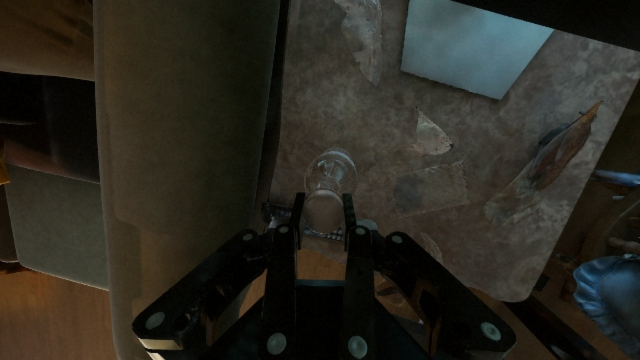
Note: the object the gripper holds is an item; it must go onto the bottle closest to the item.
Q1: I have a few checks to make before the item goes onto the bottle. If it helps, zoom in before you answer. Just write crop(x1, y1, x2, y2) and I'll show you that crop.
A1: crop(260, 140, 360, 240)
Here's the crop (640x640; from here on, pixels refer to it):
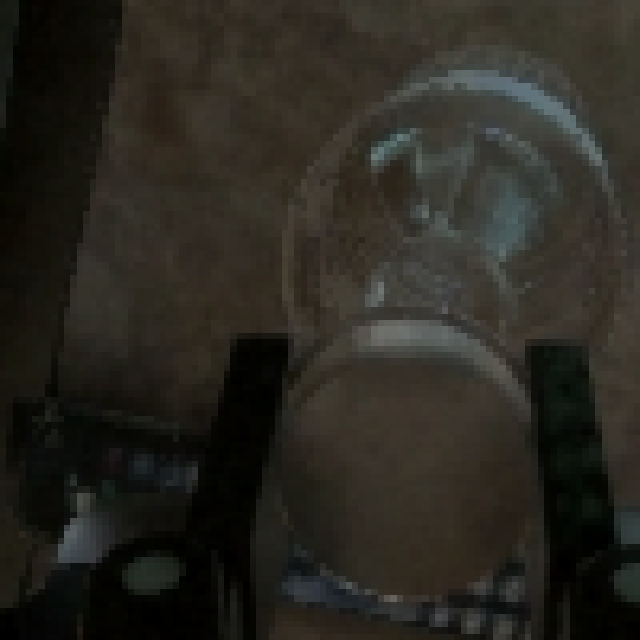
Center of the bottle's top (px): (437, 323)
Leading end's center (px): (409, 432)
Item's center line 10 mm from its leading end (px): (401, 463)
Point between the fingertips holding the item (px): (409, 405)
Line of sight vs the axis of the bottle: 16.0 deg
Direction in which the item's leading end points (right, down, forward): [0.10, -0.20, 0.97]
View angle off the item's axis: 19.6 deg
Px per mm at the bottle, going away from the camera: 6.1
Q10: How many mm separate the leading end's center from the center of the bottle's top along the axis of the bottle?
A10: Unclear at this size: roughly 54 to 77 mm. A closer look would settle it.
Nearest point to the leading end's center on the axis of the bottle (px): (401, 467)
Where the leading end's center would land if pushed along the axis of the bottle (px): (444, 297)
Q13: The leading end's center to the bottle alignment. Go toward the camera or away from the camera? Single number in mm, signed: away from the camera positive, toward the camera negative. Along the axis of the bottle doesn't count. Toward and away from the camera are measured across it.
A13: 4.4
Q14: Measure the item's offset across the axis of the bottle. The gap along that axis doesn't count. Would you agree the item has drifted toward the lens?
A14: Yes
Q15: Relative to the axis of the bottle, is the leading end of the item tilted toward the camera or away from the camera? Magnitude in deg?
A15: Away, 1.0 deg
